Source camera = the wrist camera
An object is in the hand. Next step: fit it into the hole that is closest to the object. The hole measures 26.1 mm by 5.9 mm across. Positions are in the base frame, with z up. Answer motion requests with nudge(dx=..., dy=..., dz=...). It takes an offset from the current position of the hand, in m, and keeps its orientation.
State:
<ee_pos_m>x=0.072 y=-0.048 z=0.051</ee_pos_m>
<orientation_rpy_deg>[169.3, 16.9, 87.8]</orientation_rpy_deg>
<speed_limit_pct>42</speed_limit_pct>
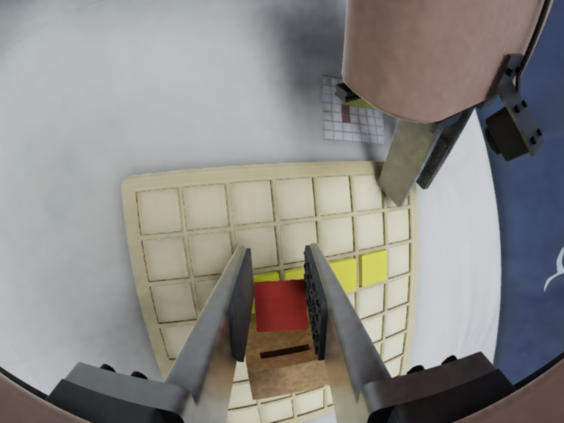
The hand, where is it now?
x=0.072 y=-0.048 z=0.051
